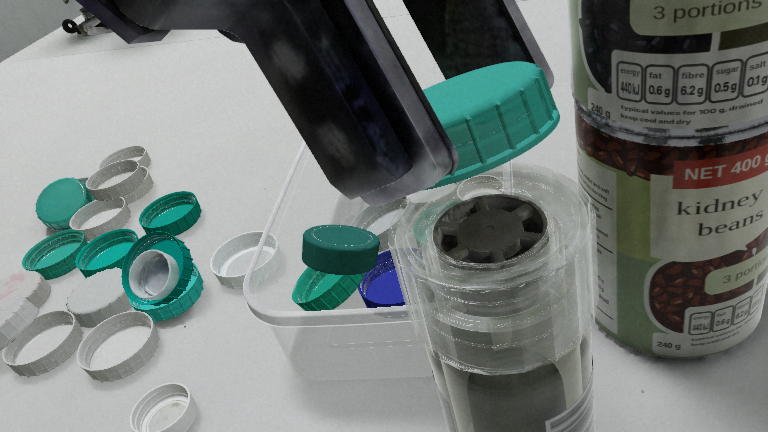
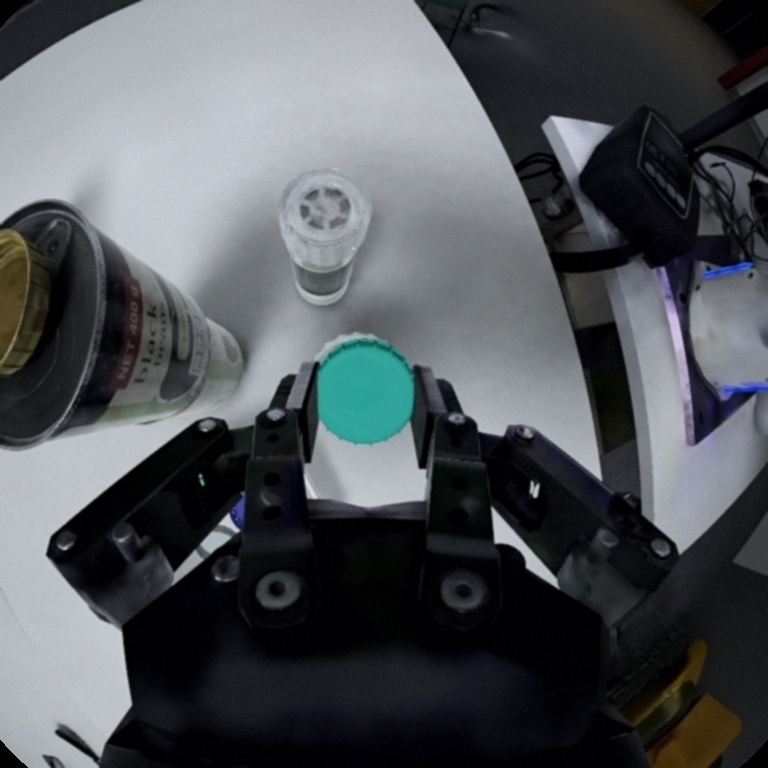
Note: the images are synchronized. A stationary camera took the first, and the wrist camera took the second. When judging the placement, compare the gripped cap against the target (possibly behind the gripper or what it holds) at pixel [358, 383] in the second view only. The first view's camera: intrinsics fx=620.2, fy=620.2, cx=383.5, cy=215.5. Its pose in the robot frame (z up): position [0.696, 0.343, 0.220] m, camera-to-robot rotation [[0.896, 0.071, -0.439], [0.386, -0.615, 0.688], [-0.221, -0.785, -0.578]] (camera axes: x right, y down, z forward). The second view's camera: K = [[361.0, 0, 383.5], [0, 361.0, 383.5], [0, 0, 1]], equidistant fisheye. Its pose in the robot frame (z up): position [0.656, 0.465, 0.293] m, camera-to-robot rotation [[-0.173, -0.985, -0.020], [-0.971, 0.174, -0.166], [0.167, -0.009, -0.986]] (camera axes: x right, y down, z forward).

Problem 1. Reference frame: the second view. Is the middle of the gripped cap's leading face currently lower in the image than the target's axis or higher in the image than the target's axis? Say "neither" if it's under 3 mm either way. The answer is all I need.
neither
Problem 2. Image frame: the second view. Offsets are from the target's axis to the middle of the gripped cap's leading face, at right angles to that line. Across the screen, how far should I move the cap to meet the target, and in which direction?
1 mm to the left
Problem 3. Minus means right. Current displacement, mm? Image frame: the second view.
-1 mm
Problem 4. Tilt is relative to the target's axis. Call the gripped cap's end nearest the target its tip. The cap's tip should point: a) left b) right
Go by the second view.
a
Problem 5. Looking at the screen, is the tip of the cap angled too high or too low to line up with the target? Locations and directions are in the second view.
Too high
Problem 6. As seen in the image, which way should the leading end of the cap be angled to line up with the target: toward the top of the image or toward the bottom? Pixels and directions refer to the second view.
bottom
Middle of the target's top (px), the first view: [487, 217]
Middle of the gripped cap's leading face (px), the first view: [464, 147]
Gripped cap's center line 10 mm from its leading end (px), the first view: [448, 103]
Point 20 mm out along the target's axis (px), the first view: [475, 142]
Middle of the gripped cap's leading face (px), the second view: [364, 389]
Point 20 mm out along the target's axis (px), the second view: [363, 383]
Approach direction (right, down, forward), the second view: [-0.17, 0.01, 0.99]
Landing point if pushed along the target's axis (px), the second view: [359, 389]
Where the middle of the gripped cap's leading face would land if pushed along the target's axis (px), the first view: [476, 217]
